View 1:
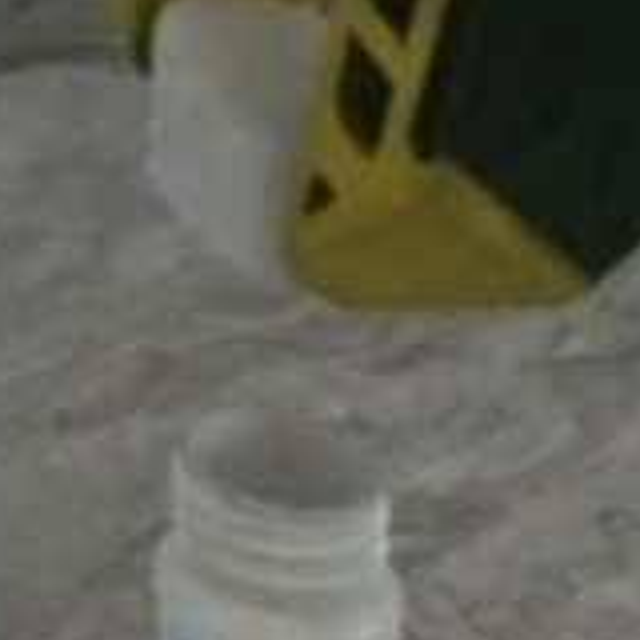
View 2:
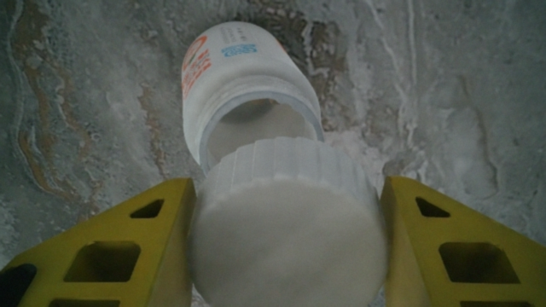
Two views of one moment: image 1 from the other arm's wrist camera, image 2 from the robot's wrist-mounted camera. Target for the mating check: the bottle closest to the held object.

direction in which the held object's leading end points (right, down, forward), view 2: [0.02, -0.48, 0.88]
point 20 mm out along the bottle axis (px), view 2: (275, 184)

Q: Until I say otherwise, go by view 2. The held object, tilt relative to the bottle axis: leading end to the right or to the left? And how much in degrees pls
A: right, 11 degrees

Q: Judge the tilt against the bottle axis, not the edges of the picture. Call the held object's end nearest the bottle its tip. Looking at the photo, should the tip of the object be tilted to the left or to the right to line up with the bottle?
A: To the left.
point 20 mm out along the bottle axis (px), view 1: (283, 320)
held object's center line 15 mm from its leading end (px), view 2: (287, 263)

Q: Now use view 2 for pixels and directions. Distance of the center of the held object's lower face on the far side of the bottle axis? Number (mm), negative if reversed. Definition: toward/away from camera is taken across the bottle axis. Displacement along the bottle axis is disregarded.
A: 1

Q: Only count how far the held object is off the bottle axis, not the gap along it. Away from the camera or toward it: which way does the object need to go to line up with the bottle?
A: toward
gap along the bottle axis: 35 mm
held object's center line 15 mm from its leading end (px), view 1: (306, 86)
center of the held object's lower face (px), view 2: (287, 219)

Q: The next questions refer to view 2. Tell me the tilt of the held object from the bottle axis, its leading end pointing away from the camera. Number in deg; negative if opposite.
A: -1
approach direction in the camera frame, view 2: [-0.16, -0.41, 0.90]
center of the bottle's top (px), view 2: (263, 151)
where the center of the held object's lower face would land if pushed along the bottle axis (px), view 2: (264, 154)
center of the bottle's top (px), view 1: (282, 457)
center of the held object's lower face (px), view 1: (288, 204)
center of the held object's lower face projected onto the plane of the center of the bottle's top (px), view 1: (285, 455)

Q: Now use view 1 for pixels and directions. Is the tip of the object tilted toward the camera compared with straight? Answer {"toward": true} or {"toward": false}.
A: {"toward": false}

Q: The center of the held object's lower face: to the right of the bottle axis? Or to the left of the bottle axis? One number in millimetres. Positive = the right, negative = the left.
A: 1

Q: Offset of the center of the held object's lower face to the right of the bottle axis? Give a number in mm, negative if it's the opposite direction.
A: 1
